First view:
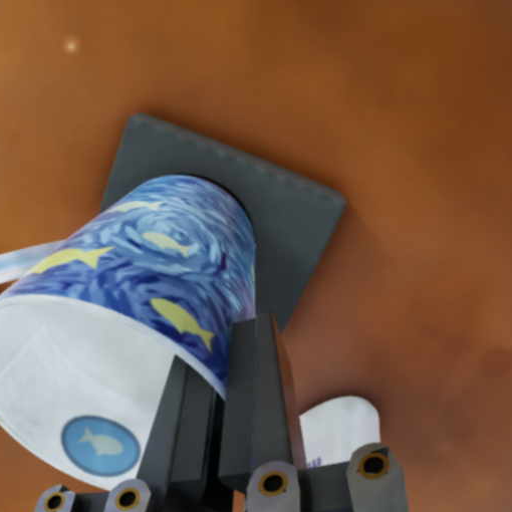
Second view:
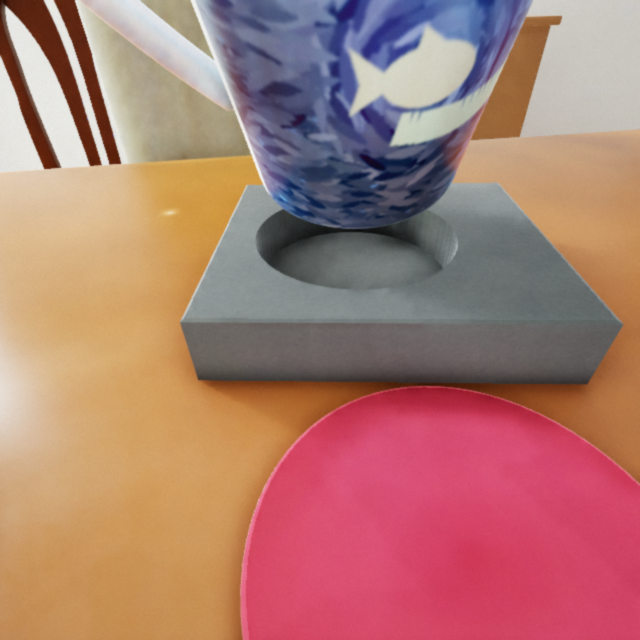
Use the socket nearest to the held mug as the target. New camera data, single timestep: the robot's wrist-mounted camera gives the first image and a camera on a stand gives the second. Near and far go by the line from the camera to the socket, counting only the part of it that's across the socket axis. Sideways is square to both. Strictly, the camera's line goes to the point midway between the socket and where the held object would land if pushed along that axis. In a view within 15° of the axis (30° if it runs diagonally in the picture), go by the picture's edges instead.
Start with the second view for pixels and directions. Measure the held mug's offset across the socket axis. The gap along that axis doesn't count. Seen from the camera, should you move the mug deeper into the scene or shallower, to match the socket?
Shallower
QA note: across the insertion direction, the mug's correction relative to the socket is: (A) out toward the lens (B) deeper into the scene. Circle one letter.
A
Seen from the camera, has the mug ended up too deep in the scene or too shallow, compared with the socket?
Too deep
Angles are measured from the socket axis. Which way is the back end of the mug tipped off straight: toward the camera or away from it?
The back end is tipped toward the camera.
